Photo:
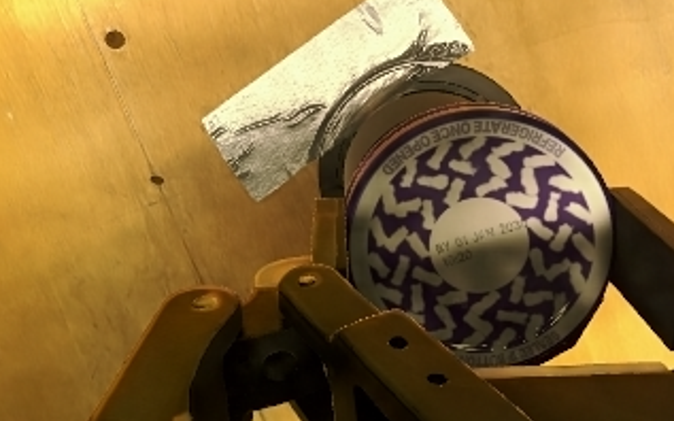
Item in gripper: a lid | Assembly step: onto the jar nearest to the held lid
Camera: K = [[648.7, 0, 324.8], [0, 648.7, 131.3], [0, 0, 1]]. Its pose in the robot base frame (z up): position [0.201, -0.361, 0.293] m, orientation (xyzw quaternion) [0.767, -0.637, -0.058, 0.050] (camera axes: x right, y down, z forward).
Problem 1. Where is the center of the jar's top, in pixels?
[496, 275]
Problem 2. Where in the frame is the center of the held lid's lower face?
[472, 234]
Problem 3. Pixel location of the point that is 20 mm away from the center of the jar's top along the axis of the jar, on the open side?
[516, 305]
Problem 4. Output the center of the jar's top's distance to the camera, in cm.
19.0 cm
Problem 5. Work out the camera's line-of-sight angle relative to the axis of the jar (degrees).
25
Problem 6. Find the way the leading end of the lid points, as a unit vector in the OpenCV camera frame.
[0.02, -0.17, 0.99]
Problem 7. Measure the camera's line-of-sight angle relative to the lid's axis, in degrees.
22
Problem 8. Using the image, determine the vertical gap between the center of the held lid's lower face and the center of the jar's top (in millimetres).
13.9
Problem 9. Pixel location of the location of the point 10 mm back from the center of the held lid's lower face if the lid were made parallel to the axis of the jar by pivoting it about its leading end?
[480, 247]
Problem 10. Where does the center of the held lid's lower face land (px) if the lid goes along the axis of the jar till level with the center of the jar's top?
[461, 218]
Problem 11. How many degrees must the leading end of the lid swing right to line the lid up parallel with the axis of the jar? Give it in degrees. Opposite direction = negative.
0
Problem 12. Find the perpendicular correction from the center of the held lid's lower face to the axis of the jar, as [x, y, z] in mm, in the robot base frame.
[-14.1, -12.9, 0.0]
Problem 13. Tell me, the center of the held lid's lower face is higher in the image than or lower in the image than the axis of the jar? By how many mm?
16.2 mm higher
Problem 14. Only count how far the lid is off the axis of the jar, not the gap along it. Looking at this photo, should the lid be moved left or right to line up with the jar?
It should be moved right.
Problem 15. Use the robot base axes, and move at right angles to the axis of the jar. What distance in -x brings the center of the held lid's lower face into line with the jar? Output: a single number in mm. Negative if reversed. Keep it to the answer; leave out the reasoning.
14.1
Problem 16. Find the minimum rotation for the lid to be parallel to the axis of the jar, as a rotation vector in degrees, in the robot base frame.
[-1, 1, 0]
